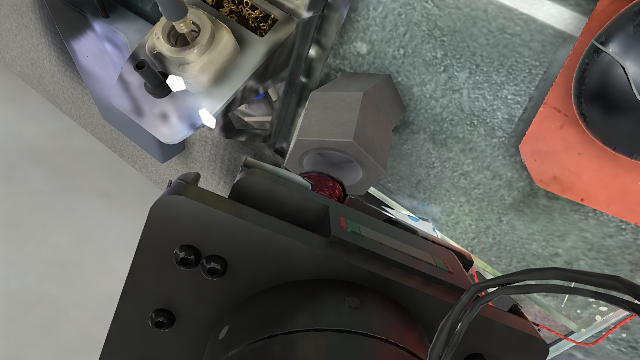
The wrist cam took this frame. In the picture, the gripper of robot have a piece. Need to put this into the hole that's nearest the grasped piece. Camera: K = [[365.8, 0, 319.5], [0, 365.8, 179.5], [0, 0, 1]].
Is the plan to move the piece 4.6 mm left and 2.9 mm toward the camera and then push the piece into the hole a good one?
Not yet. That move goes the wrong way. Tilt the piece's back end 13.4 degrees away from the camera, pivoting on its leading end. Shift the piece 4.6 mm right and 2.9 mm toward the camera. Then slide it straight in.
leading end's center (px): x=317, y=190
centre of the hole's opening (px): x=332, y=169
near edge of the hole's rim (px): x=337, y=152
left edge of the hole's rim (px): x=303, y=161
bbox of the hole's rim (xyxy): [303, 150, 362, 185]
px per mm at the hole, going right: 1.9
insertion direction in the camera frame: [0.22, -0.82, 0.52]
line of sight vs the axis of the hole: 56.3 degrees
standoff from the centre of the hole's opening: 13.4 mm
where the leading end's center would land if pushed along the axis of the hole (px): x=323, y=170
